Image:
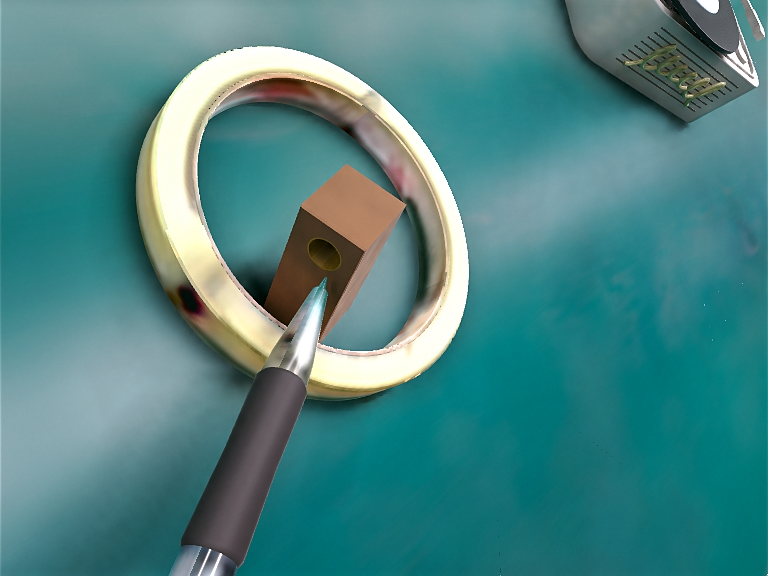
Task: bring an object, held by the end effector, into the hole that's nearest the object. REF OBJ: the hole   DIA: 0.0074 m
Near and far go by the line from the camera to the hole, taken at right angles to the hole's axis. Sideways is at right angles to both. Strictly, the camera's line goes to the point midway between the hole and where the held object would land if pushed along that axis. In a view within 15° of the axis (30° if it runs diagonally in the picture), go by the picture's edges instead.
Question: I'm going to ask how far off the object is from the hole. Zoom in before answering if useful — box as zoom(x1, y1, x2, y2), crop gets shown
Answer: zoom(210, 210, 380, 380)
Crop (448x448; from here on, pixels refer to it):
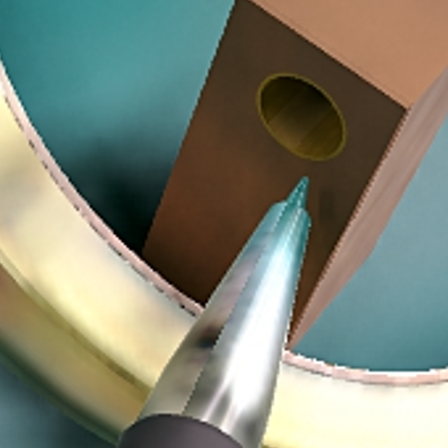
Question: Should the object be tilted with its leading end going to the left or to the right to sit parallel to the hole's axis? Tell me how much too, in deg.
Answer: Right, 15°
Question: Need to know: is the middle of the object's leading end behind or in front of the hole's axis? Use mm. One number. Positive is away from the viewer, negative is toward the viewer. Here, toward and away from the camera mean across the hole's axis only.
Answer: 2
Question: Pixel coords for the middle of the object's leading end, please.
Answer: (305, 179)
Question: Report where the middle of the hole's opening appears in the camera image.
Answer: (301, 117)
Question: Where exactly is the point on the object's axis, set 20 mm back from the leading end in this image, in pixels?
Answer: (221, 382)
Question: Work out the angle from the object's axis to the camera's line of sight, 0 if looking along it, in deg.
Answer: 49°
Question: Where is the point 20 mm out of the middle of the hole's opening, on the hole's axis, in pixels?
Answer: (150, 275)
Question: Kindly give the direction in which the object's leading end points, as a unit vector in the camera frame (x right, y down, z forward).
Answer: [0.23, -0.71, 0.67]
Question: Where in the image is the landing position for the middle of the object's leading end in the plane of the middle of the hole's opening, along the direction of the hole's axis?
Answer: (324, 158)
